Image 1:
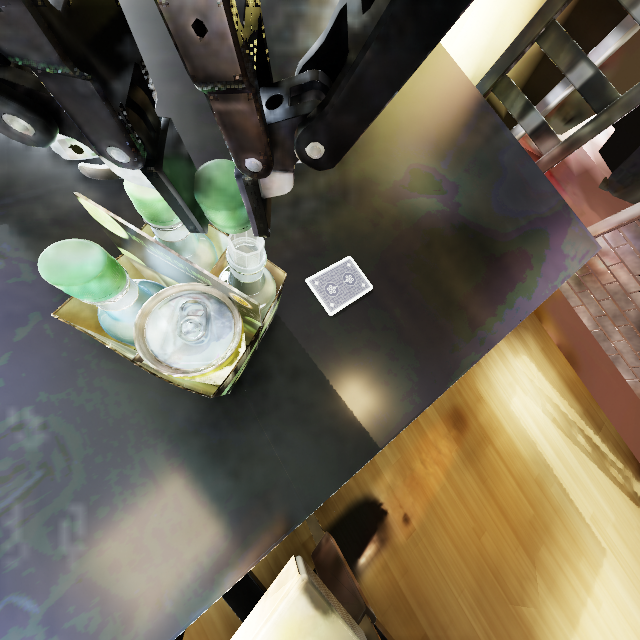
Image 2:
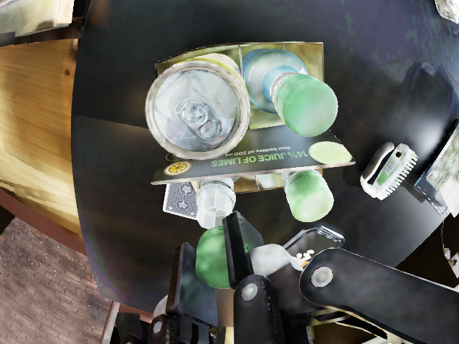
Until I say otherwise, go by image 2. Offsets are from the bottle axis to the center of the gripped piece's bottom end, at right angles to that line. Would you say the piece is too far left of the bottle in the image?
No

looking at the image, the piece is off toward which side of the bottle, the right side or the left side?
the right side

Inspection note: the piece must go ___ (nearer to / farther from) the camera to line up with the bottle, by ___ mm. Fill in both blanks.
Farther from, 2.1 mm

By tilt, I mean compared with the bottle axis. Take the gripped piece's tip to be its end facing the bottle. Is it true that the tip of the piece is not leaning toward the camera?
Yes

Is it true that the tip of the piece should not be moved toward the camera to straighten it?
No
